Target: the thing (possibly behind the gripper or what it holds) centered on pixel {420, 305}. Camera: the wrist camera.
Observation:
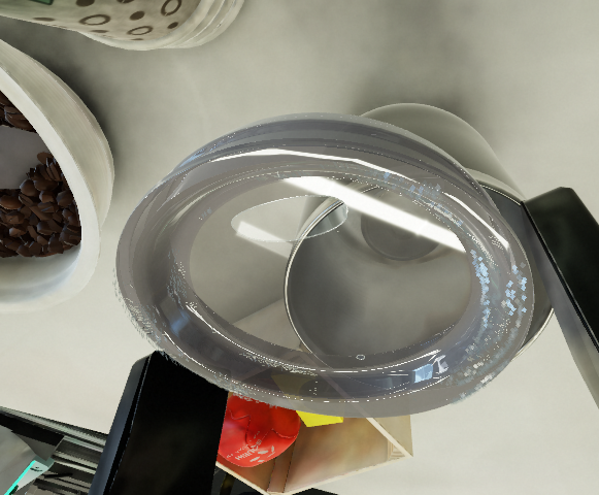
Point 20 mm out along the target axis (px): [429, 362]
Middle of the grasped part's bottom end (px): [336, 274]
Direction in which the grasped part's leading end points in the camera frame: [-0.01, -0.65, 0.76]
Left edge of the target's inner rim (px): [288, 306]
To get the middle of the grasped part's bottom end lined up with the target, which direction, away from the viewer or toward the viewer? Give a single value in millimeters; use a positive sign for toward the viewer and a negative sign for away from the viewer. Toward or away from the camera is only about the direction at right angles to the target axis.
-19.1
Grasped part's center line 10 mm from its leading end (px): [332, 308]
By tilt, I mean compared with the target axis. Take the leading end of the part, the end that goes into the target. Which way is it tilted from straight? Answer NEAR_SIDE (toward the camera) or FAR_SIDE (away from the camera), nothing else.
NEAR_SIDE
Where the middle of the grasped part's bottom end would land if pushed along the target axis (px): [341, 250]
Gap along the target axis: 10.5 mm
